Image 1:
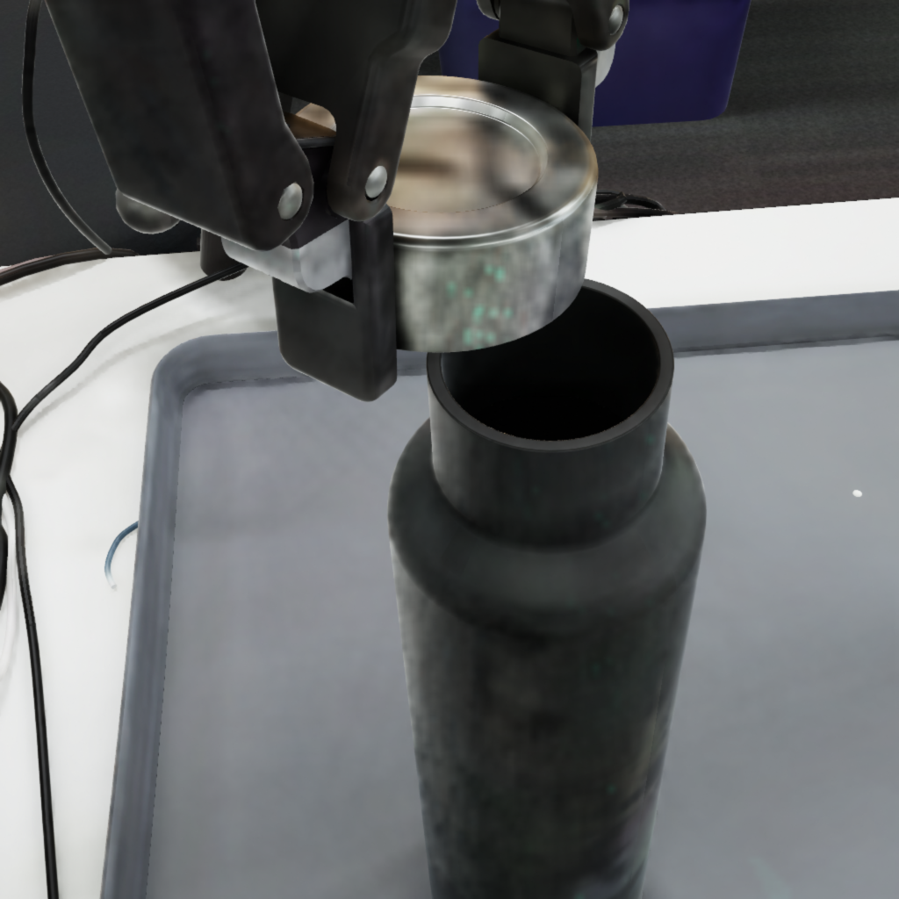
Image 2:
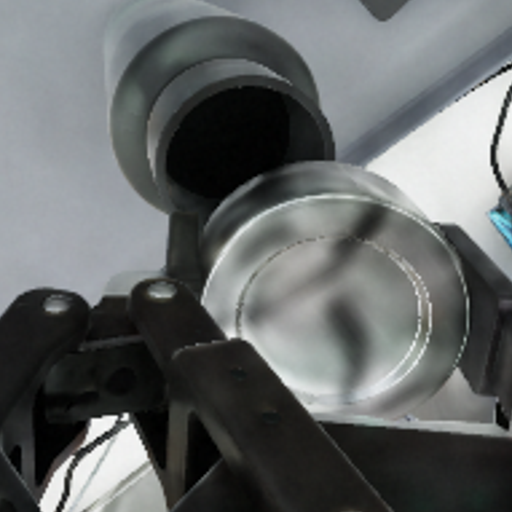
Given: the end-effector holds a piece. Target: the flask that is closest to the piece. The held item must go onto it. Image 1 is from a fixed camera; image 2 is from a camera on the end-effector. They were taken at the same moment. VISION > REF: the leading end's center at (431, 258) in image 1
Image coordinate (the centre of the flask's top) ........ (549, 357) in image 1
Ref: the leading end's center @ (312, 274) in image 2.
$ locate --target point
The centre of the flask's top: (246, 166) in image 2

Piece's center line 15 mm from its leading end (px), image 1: (433, 188)
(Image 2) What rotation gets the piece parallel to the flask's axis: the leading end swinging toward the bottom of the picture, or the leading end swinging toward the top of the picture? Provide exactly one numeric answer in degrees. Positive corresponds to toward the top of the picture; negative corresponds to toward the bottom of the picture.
-0.2
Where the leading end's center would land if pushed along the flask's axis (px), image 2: (283, 231)
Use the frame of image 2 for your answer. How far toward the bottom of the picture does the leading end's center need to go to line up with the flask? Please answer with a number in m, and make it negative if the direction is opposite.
-0.0192
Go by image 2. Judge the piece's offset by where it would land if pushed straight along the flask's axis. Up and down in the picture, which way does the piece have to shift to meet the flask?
Up
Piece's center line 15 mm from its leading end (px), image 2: (324, 305)
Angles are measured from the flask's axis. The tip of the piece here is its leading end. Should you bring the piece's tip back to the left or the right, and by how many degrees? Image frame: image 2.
The left, 8.2°
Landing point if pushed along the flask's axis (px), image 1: (437, 355)
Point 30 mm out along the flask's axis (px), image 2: (275, 206)
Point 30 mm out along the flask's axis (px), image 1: (552, 242)
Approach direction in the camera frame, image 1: [0.04, 0.65, 0.76]
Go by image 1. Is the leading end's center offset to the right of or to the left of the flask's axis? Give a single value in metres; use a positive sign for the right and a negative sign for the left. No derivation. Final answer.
-0.0223
